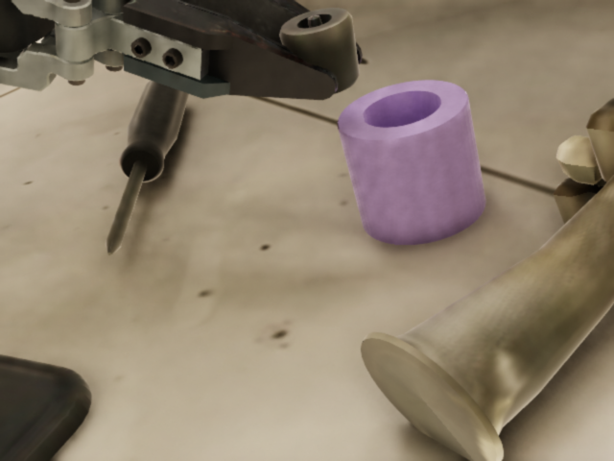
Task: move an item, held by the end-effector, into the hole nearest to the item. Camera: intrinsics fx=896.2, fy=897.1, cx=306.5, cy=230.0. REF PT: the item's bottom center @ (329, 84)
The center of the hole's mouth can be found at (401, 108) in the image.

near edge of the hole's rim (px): (406, 124)
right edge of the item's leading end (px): (360, 76)
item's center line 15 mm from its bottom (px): (317, 34)
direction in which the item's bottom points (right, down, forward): [0.24, 0.83, 0.50]
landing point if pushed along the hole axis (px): (340, 126)
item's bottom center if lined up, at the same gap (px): (392, 66)
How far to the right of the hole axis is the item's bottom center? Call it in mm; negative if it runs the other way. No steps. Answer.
-18.4
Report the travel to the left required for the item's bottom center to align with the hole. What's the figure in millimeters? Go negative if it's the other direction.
-18.4
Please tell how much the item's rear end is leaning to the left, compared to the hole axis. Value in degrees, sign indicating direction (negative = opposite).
0
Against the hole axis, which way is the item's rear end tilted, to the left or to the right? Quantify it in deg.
0°
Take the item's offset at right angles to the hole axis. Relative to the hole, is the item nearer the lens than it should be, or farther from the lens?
Nearer
